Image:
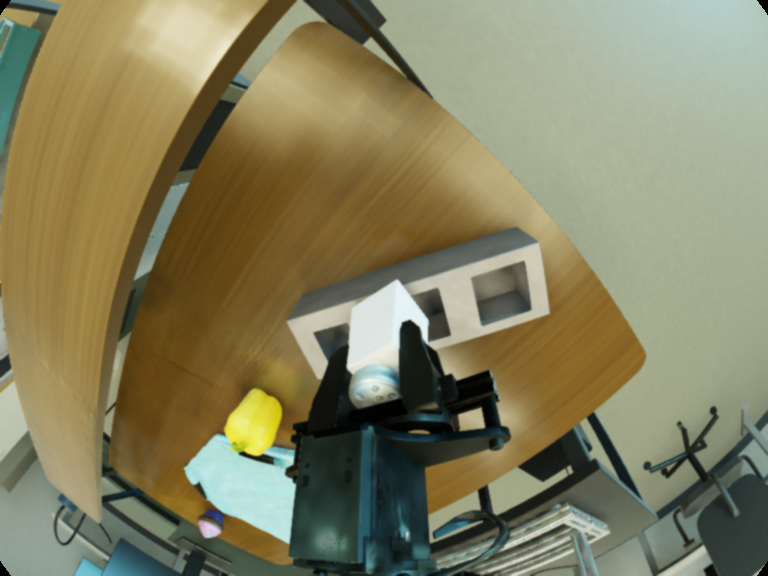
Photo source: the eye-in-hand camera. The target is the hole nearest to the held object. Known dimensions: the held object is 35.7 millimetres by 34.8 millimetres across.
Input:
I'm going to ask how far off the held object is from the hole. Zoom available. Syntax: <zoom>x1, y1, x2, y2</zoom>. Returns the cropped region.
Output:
<zoom>260, 220, 500, 460</zoom>
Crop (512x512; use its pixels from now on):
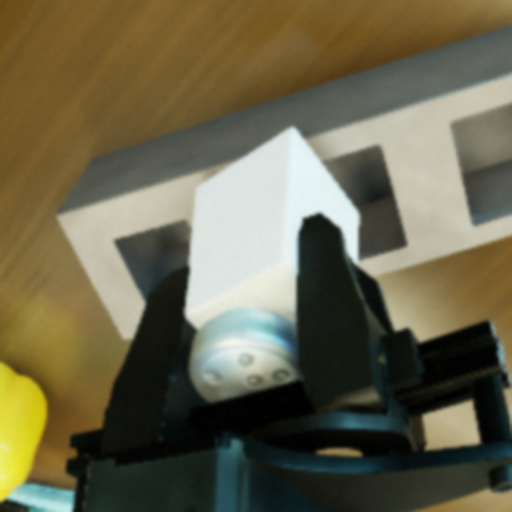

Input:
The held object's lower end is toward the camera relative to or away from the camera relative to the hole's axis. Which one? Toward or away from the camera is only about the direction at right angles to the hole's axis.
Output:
toward

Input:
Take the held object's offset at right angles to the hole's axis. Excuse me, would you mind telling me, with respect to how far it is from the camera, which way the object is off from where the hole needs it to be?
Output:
Too near the camera

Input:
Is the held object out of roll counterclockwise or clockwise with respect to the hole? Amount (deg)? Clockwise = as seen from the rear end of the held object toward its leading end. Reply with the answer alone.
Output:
counterclockwise, 17 deg

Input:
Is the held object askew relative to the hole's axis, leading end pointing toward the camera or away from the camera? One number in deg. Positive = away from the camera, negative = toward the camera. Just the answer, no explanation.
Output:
-5
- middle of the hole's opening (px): (337, 214)
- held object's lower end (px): (277, 200)
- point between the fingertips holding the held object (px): (262, 265)
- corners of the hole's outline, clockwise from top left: (259, 180), (379, 143), (411, 245), (298, 277)
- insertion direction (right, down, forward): [0.05, -0.39, 0.92]
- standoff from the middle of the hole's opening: 3 mm
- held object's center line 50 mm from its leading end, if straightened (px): (270, 303)
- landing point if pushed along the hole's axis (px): (278, 195)
